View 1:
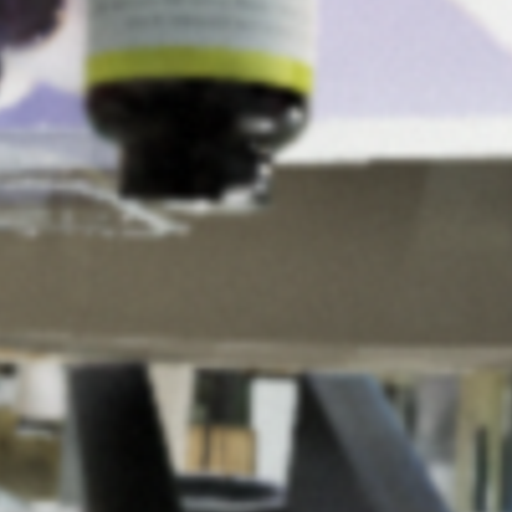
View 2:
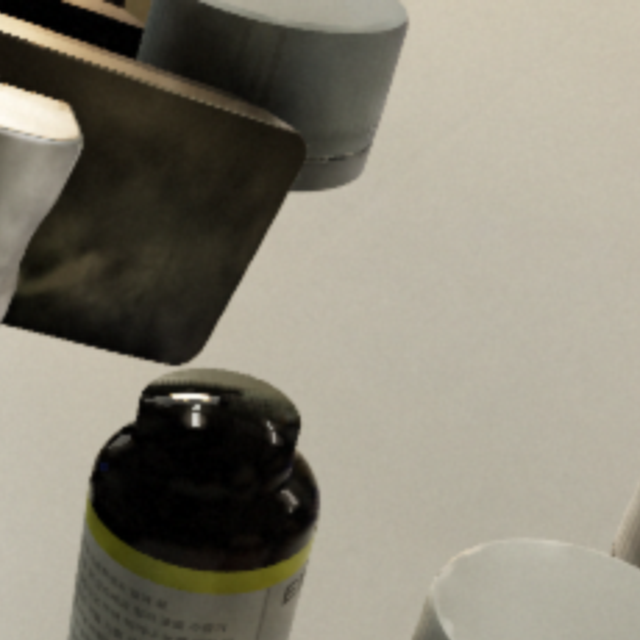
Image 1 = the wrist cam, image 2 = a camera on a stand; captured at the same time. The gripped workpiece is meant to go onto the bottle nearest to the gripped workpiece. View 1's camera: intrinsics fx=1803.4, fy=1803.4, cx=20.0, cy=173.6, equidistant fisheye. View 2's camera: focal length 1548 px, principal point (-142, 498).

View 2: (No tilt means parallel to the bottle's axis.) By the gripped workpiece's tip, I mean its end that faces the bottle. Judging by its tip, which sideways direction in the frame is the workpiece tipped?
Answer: Left
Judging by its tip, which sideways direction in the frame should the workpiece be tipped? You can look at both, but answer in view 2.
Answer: Right
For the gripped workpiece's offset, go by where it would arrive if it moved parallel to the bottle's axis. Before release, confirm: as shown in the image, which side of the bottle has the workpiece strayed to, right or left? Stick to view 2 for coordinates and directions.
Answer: Left
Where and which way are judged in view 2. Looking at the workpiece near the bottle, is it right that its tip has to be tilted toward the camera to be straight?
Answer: No
